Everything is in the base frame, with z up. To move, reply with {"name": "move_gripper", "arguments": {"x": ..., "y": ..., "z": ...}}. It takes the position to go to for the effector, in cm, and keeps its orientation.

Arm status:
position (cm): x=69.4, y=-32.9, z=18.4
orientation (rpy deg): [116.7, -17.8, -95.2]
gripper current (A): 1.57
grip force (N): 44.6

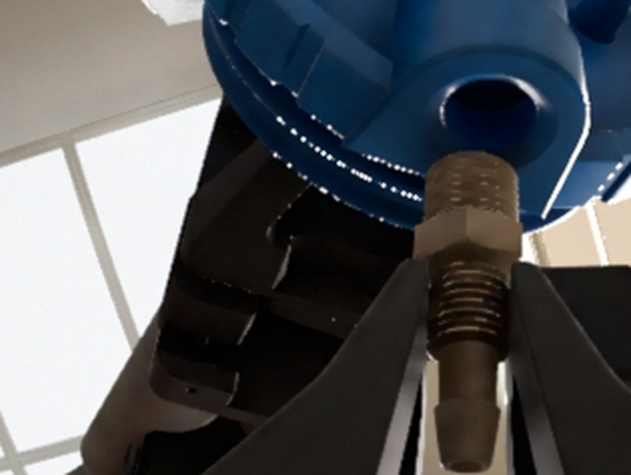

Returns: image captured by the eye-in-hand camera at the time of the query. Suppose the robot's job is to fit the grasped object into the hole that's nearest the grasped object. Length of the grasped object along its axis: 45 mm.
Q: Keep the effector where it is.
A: {"name": "move_gripper", "arguments": {"x": 69.4, "y": -32.9, "z": 18.4}}
